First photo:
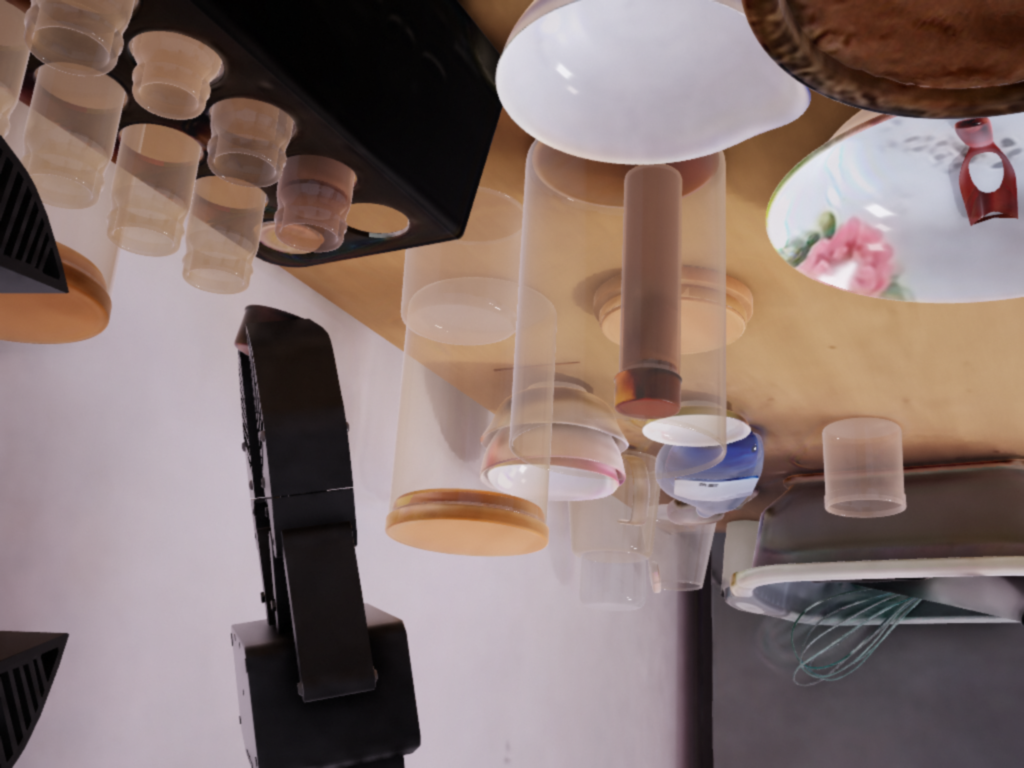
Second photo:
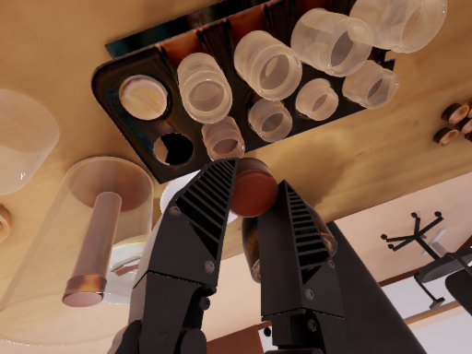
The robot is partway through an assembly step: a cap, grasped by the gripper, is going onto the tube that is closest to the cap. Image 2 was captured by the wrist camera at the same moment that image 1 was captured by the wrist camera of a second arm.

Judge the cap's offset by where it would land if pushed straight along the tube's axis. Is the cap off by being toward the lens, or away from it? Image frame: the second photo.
Toward the lens, 2.0 mm.
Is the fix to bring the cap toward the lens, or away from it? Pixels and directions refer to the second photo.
Away from the lens, 2.0 mm.
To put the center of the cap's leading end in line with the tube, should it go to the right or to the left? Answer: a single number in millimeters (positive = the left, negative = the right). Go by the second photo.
4.1
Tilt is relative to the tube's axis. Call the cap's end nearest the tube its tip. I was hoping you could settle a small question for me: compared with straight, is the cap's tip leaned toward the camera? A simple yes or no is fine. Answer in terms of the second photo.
No
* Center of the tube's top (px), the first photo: (308, 238)
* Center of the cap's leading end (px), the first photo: (286, 320)
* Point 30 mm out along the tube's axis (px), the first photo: (299, 310)
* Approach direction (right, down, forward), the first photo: [0.06, -0.94, 0.34]
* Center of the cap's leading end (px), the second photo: (245, 181)
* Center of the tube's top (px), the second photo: (227, 152)
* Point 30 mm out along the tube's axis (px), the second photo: (237, 180)
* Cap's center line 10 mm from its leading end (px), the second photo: (249, 190)
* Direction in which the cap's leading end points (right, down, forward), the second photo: [-0.16, -0.45, 0.88]
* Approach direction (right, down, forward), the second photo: [-0.23, -0.64, 0.73]
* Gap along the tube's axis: 35.7 mm
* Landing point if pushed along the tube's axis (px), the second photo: (232, 148)
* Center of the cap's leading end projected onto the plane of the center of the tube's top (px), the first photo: (298, 234)
